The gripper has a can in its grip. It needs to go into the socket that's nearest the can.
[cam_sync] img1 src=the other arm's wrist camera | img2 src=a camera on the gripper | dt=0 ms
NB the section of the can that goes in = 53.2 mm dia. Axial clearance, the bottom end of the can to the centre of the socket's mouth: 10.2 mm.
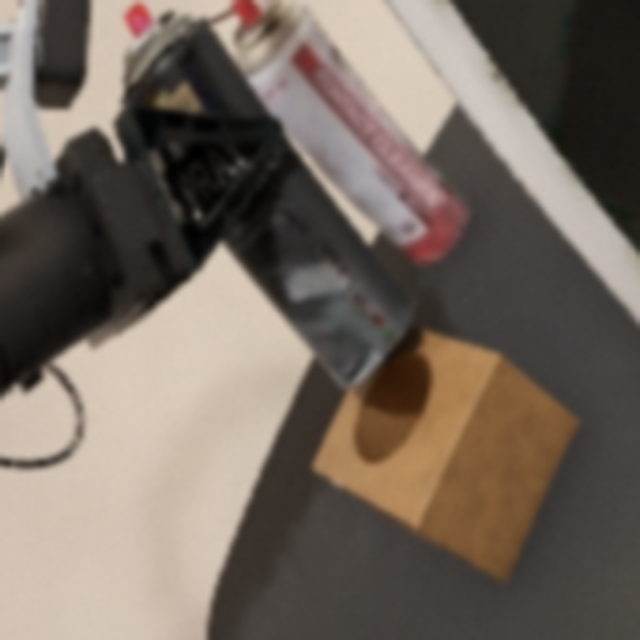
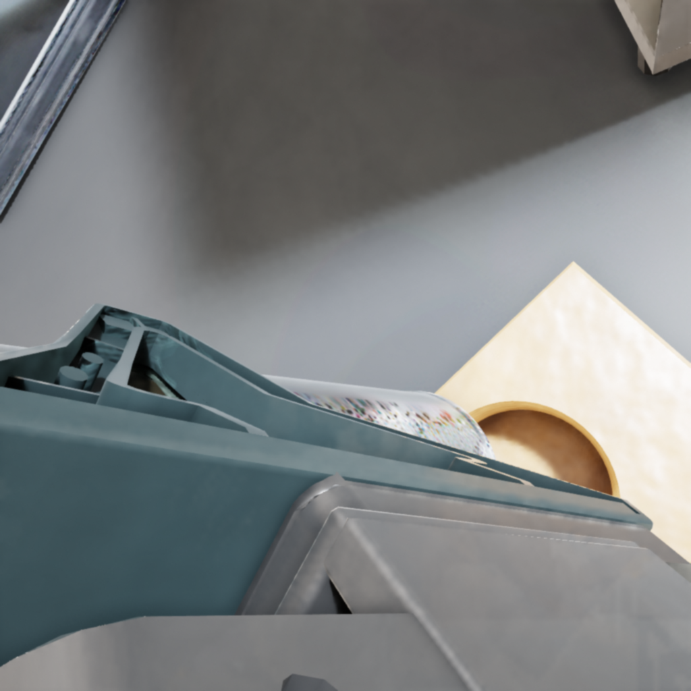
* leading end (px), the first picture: [380, 345]
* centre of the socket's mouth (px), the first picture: [391, 406]
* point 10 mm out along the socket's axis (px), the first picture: [376, 394]
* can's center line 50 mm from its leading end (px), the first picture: [309, 262]
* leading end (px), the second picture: [416, 482]
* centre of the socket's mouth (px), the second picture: [517, 496]
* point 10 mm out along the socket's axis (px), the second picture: [515, 497]
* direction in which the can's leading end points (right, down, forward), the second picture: [0.60, 0.11, 0.79]
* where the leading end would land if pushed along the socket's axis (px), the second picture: [423, 481]
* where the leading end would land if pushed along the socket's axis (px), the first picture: [395, 358]
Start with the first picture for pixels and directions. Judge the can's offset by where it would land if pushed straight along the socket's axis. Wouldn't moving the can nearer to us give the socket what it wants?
Yes
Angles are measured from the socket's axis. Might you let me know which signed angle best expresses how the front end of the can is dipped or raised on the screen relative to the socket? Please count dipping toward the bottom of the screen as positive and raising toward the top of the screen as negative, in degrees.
+9°
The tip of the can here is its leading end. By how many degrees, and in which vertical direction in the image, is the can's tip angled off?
9° down
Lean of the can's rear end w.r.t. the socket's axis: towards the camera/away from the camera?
away
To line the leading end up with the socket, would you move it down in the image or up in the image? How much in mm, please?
down, 18.4 mm
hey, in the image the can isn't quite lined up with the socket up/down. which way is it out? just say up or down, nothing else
up
